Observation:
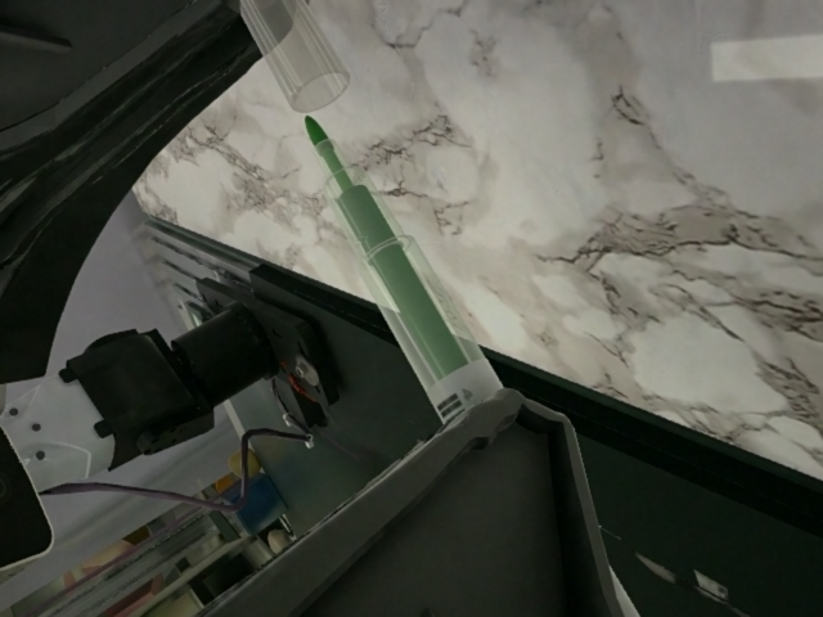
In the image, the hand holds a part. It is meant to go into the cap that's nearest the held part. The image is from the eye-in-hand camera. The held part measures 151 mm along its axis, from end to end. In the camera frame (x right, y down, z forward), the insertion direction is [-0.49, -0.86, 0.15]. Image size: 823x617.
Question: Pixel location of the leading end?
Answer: (306, 115)
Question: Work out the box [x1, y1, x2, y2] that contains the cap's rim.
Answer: [296, 73, 344, 109]
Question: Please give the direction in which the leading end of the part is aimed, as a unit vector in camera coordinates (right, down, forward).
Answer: [-0.48, -0.84, 0.26]
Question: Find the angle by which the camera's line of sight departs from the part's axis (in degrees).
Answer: 57
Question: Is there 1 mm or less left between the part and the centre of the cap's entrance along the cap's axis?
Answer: yes
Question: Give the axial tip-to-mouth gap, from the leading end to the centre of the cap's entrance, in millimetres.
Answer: 0.6
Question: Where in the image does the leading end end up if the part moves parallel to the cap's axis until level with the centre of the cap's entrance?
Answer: (304, 112)
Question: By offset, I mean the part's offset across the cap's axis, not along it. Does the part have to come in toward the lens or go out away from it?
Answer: in
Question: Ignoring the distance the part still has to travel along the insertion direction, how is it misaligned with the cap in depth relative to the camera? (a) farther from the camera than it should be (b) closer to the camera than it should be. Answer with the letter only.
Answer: a
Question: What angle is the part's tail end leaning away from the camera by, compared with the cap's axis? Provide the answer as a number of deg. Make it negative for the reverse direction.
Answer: -7
